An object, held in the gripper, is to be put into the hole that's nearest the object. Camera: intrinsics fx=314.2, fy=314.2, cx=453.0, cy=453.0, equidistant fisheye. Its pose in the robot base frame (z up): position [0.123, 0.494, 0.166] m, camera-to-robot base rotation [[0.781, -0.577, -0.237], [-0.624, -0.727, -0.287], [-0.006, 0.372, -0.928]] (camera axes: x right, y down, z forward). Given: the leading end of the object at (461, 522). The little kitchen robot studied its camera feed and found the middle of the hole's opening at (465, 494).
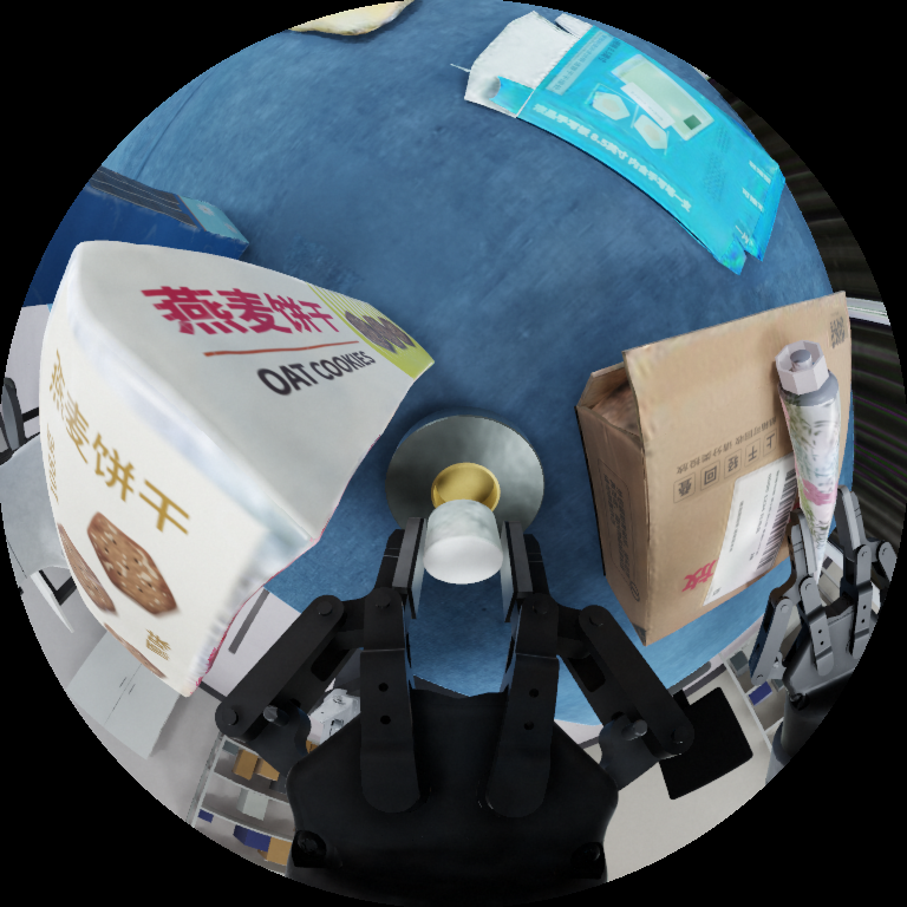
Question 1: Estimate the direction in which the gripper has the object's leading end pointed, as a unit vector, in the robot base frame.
[0.12, 0.18, -0.98]
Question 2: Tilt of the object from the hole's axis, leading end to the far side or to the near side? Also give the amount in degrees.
Near side, 13 deg
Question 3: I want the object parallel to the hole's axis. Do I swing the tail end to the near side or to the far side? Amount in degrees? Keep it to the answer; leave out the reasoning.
Near side, 13 deg
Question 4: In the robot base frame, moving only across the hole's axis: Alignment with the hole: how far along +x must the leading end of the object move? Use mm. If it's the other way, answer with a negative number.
1.9
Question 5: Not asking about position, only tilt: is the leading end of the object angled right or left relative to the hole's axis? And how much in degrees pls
0 deg
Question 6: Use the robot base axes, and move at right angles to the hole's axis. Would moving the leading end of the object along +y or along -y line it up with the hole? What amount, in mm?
-y, 1.6 mm
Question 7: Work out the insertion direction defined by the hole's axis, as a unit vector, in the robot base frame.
[0.00, 0.00, -1.00]
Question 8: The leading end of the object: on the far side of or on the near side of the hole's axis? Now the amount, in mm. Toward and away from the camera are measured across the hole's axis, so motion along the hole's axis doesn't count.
Near side, 0.2 mm
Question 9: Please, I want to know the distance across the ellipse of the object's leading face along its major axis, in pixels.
67 px
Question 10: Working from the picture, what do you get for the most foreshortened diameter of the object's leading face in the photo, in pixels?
45 px
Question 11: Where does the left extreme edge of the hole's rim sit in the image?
(433, 495)
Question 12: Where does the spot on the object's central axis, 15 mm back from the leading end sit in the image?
(462, 548)
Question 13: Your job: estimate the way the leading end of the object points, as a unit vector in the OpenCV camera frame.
[-0.01, -0.57, 0.82]
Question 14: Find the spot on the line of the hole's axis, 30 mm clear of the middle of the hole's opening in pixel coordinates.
(467, 526)
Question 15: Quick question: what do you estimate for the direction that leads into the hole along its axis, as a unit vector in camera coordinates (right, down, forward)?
[0.01, -0.37, 0.93]
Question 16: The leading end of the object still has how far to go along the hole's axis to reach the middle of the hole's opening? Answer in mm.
27.1 mm
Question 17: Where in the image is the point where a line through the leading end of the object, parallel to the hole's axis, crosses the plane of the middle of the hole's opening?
(460, 494)
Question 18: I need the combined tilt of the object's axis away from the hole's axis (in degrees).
13 deg
